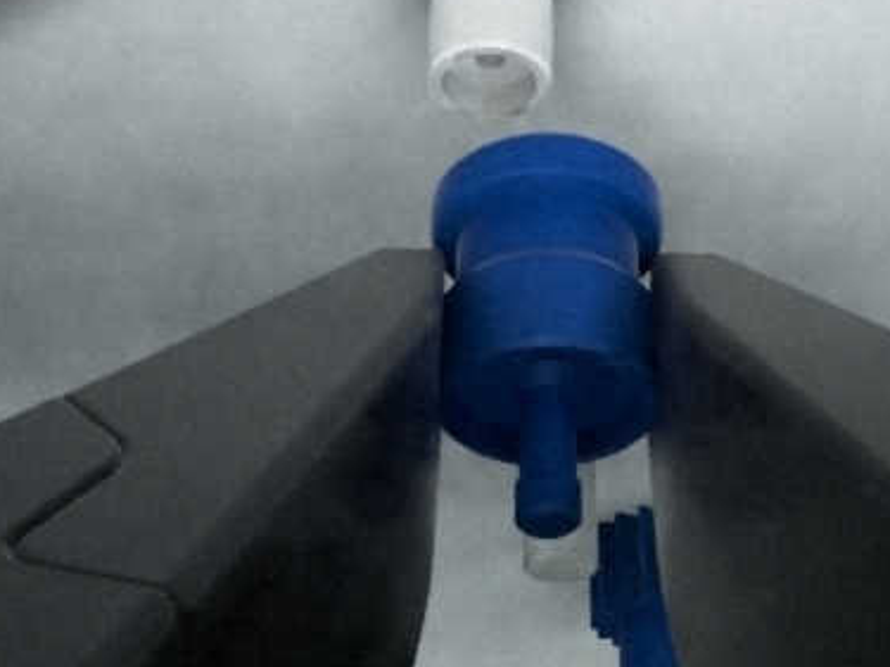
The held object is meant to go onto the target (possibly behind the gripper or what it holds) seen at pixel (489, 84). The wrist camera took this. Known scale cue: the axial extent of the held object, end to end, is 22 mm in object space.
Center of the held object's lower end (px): (547, 204)
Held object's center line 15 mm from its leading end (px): (547, 409)
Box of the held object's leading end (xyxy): [433, 127, 661, 273]
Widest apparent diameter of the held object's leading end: 228 px
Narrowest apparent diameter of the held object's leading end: 145 px
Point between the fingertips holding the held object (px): (567, 305)
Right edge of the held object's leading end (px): (660, 204)
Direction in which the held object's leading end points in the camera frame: [-0.02, -0.69, 0.72]
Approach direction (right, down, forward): [-0.02, -0.75, 0.66]
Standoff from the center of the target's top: 8 mm
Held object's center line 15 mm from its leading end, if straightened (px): (547, 421)
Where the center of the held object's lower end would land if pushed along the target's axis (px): (546, 107)
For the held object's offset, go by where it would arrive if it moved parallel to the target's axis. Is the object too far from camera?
Yes
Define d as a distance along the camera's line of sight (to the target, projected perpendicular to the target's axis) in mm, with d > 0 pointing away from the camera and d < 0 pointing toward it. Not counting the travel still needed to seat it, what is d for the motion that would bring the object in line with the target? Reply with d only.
-2
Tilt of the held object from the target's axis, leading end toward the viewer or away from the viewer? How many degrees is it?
5.1 degrees away
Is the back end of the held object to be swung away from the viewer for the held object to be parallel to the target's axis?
Yes
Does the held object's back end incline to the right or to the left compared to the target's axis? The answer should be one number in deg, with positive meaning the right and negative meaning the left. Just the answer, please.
-0.1
